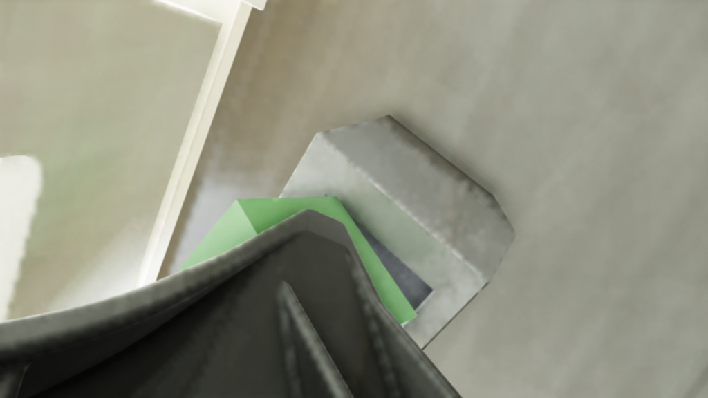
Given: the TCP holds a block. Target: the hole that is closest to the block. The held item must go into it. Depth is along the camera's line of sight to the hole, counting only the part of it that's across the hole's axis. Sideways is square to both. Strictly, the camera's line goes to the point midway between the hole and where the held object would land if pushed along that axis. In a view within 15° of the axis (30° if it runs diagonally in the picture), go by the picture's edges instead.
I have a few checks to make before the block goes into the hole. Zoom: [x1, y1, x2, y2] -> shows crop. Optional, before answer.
[230, 68, 560, 398]
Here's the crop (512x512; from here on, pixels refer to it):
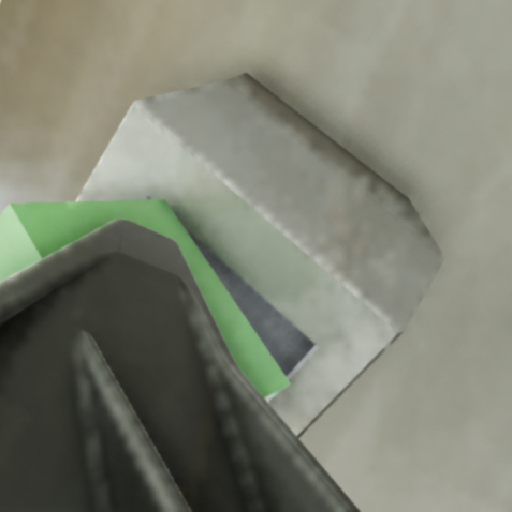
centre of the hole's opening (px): [191, 319]
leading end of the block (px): [176, 329]
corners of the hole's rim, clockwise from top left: [148, 195], [319, 347], [233, 440], [83, 296]
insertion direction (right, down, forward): [0.46, -0.24, 0.85]
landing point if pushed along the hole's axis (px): [191, 317]
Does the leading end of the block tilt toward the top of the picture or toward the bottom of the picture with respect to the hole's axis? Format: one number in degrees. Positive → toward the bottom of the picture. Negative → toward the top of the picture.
13.2
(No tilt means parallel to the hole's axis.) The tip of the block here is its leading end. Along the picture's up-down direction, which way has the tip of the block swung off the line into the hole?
Downward
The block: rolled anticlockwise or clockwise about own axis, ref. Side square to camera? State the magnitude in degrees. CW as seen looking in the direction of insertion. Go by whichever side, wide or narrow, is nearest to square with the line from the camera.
anticlockwise, 21.3 degrees
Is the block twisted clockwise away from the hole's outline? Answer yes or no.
Yes
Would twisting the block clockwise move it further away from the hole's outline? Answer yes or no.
Yes
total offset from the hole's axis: 0.4 mm
